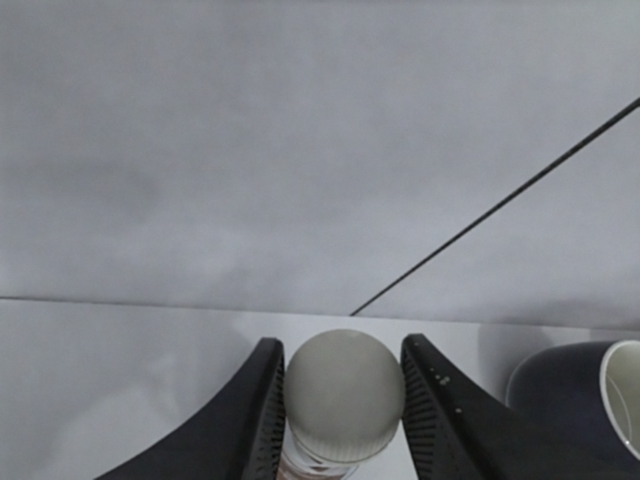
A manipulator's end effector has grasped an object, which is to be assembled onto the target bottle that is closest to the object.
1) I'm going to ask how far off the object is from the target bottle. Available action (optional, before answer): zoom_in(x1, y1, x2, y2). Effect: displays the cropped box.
zoom_in(230, 250, 460, 480)
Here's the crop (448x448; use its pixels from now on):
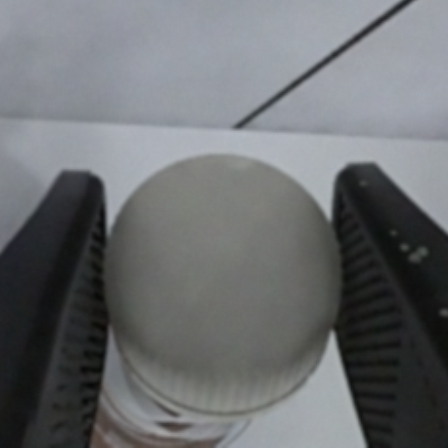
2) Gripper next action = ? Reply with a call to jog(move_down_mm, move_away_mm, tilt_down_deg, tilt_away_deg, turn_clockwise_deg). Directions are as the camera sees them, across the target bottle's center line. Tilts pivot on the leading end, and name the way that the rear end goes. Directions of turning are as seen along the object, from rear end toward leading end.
jog(5.0, -0.7, 20, 15, 0)
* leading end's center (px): (219, 302)
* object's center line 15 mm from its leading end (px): (222, 257)
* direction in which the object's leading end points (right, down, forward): [0.02, 0.67, 0.74]
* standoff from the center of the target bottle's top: 9 mm
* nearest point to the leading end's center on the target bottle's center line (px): (222, 340)
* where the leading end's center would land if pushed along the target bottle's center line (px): (198, 307)
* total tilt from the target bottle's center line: 25°
